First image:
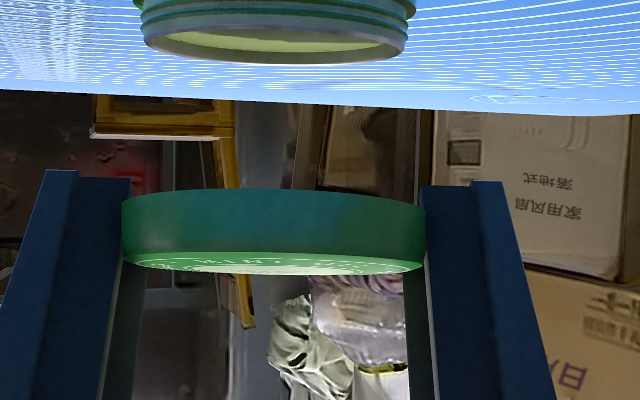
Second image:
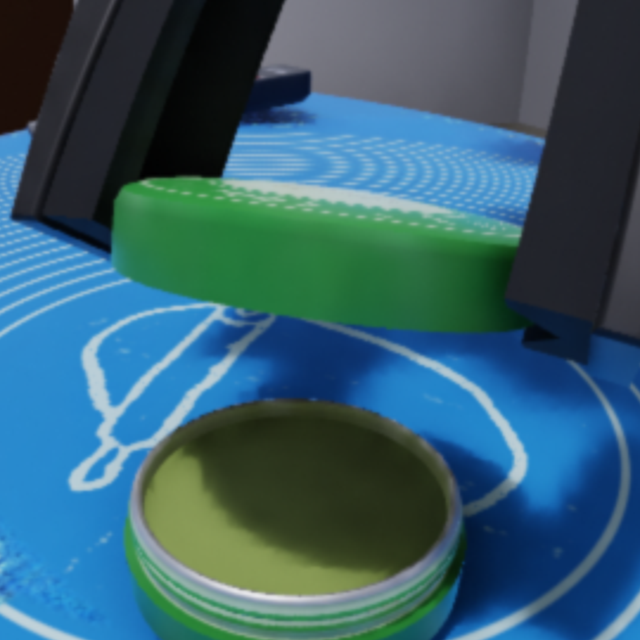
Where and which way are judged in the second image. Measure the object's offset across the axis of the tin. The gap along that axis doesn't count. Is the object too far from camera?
Yes
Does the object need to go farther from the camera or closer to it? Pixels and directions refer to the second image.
Closer to the camera, by 3.9 mm.
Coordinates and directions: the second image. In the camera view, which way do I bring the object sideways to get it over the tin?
To the left
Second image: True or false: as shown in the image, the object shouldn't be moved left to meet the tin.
False
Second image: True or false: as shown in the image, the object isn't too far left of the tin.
True
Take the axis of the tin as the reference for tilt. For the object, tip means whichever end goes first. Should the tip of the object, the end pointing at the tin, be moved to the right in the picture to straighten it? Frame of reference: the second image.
Yes
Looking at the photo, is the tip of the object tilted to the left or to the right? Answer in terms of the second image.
To the left.
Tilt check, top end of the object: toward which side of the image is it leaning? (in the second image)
Right
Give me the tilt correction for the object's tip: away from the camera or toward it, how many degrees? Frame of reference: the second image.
Away from the camera, 11°
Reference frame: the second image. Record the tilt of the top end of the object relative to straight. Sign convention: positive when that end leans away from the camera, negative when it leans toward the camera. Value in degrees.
11°
